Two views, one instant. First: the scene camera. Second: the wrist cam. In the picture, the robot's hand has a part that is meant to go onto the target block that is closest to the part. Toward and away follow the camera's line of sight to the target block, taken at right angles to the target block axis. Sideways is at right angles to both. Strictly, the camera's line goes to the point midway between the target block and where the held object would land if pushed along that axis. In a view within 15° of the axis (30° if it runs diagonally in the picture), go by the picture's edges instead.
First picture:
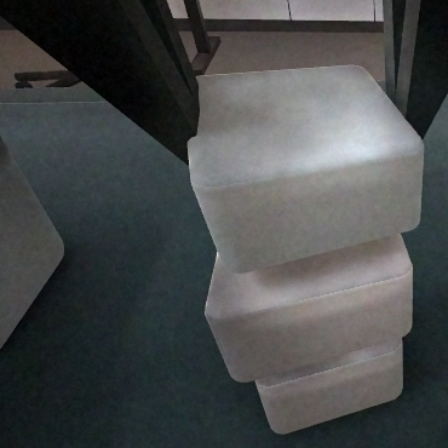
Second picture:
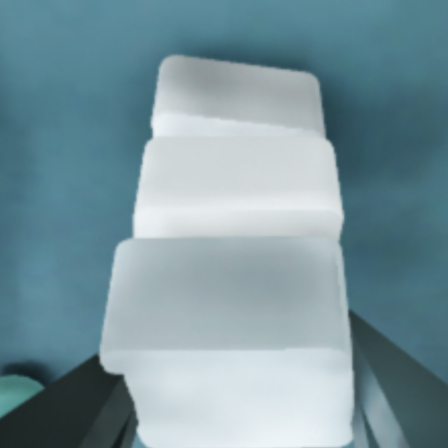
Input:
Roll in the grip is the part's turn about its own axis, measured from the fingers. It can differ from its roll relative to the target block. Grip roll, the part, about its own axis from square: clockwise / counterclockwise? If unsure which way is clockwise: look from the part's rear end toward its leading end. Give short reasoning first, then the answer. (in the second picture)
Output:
Across its leading end, its midline runs from (136, 298) to (345, 290)
Square in the fingers, that would run from (134, 292) to (344, 296)
So it's rolled about 6° counterclockwise
Final answer: counterclockwise
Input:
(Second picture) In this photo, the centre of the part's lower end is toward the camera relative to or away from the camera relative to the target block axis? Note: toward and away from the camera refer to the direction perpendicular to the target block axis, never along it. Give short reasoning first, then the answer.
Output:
The second picture: leading end at (239, 294), target block at (231, 278)
The first picture: leading end at (311, 193), target block at (310, 234)
Let g be the gap along the axis, d the offset away from the second picture's camera, and s the offset to the right in the second picture
s ≈ 1.7 mm
In the second picture it looks 2.9 mm out along the axis: 0.79 g + 0.61 d = 2.9
In the first picture it looks 9.5 mm out along the axis: 0.79 g - 0.61 d = 9.5
Solving: g = 7.8 mm, d = -5.4 mm
Final answer: toward
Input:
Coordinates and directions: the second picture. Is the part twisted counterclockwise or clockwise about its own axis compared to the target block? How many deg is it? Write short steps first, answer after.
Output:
Across its leading end, its midline runs from (136, 298) to (345, 290)
Matched to the target block, that would run from (134, 292) to (344, 295)
So it's rolled about 6° counterclockwise
Final answer: counterclockwise, 6 degrees
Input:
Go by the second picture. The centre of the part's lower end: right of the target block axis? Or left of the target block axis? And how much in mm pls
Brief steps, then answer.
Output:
Leading end at (239, 294), target block at (231, 278)
Gap along the axis ≈ 7.9 mm
Pushed straight on, it lands at (240, 261)
Its miss has a component of 8.3 px right
Scale that way ≈ 4.98 px/mm
Offset = 8.3 / 4.98 = 1.7 mm
Final answer: right, 1.7 mm
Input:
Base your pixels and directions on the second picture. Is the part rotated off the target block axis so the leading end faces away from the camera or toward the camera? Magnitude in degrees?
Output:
toward, 6 degrees
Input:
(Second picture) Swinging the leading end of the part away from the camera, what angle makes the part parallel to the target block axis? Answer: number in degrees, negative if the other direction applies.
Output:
6
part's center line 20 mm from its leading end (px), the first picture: (298, 116)
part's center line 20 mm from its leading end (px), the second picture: (237, 397)
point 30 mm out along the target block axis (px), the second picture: (228, 419)
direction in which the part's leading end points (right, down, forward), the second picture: [0.01, -0.72, 0.69]
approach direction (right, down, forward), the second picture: [-0.01, -0.65, 0.76]
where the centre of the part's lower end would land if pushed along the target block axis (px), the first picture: (315, 220)
